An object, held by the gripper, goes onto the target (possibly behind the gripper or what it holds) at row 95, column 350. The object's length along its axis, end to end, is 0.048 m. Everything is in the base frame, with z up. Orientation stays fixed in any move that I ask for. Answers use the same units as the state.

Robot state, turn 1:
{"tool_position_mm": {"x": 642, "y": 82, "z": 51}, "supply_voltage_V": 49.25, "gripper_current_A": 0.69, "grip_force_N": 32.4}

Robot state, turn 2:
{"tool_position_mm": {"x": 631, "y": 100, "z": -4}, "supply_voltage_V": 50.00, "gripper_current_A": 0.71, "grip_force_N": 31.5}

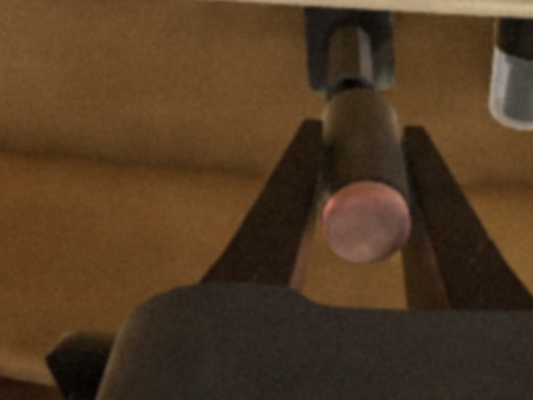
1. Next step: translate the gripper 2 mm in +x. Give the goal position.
{"x": 633, "y": 100, "z": -4}
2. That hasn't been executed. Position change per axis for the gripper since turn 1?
{"x": -11, "y": 18, "z": -55}
